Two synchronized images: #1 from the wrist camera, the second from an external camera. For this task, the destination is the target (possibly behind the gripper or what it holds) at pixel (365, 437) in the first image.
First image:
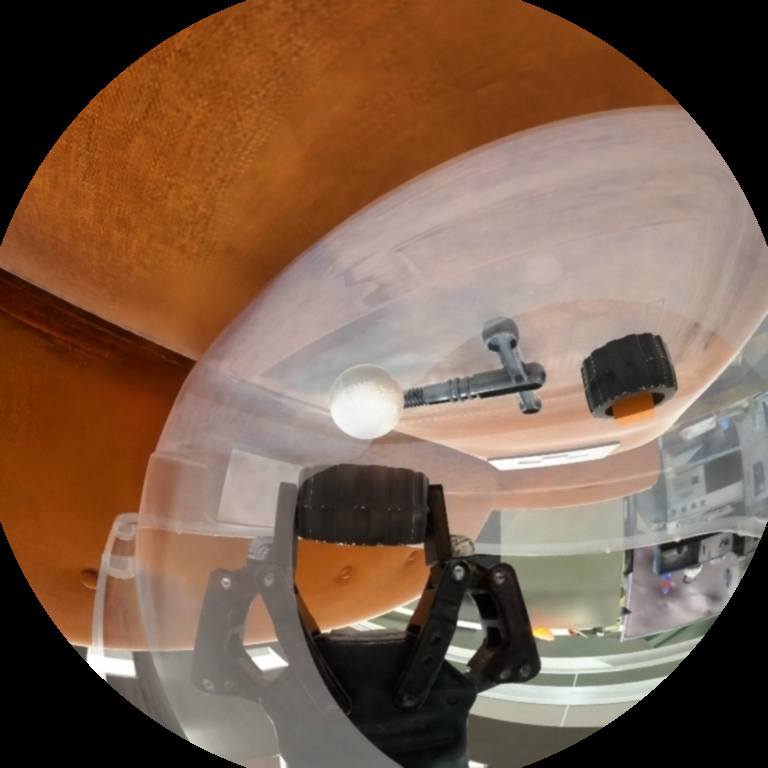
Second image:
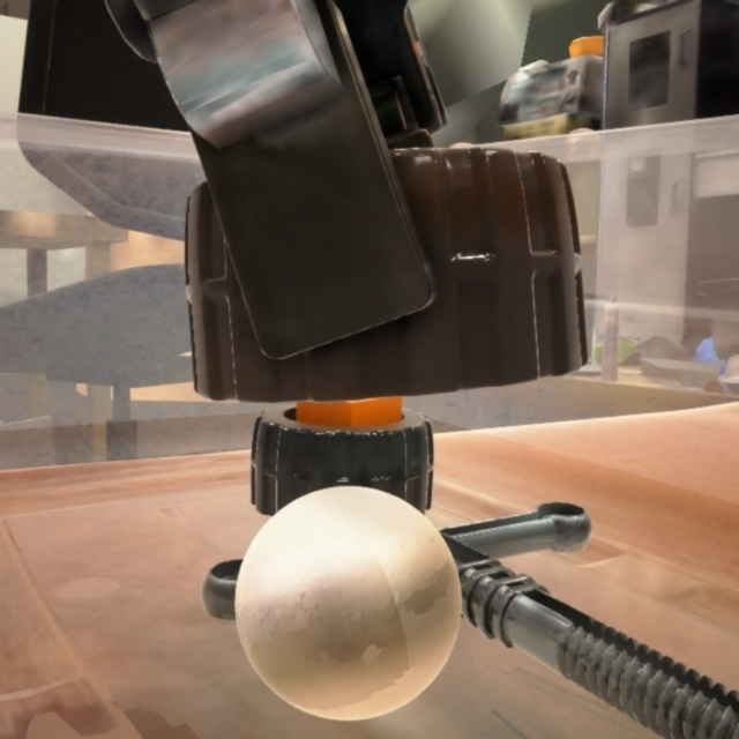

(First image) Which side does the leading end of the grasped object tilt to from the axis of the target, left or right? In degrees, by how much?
right, 1°

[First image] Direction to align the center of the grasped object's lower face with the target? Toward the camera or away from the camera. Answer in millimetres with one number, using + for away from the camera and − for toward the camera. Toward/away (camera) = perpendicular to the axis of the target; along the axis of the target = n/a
-6.1

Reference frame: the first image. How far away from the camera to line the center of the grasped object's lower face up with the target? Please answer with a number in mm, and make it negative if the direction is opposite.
-6.1

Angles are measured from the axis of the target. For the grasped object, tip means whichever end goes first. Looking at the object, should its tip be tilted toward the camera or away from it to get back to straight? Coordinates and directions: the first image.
toward

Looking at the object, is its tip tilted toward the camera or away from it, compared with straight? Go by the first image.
away

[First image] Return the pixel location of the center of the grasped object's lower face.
(364, 476)

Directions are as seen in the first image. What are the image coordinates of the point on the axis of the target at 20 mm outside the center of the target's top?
(363, 479)

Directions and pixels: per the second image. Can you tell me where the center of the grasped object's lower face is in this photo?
(390, 379)

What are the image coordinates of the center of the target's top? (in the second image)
(350, 490)

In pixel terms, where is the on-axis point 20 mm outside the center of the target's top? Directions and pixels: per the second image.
(352, 366)

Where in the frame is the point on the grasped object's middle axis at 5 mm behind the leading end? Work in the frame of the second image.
(388, 348)

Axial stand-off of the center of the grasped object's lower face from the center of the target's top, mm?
18.1 mm

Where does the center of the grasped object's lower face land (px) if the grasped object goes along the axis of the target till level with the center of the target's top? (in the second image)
(388, 492)

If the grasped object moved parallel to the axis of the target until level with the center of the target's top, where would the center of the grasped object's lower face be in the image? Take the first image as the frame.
(365, 440)
